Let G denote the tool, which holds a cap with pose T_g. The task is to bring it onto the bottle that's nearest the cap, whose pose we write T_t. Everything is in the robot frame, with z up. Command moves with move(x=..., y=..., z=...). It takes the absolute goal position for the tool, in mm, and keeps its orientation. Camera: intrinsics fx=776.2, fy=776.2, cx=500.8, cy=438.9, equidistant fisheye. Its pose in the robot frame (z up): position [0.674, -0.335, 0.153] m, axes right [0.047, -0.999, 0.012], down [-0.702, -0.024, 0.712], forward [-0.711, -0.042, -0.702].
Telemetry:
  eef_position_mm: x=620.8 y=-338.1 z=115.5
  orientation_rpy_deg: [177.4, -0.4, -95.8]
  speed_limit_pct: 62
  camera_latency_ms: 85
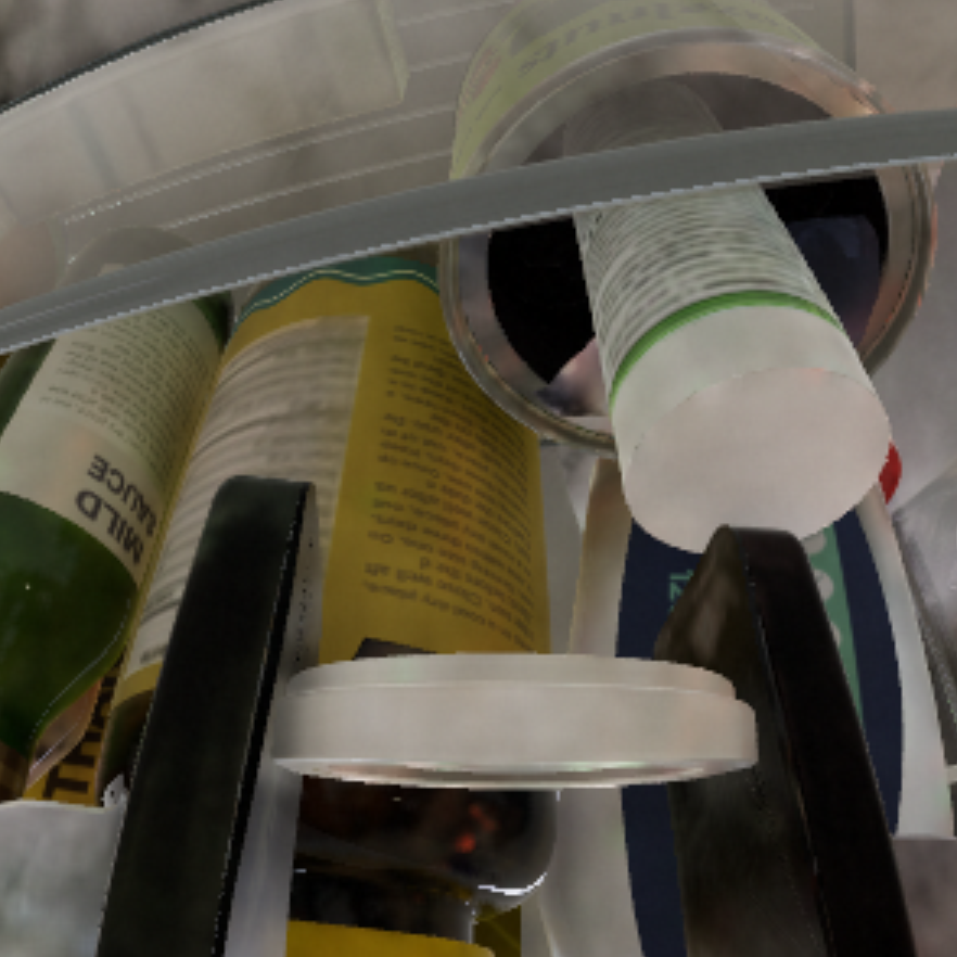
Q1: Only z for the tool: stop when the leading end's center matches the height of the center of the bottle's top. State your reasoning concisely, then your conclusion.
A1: Now at x=620.8 y=-338.1 z=115.5
Move by x=0.0 y=0.0 z=-27.1
x: 620.8 + 0.0 = 620.8
y: -338.1 + 0.0 = -338.1
z: 115.5 - 27.1 = 88.4
Answer: move(x=620.8, y=-338.1, z=88.4)
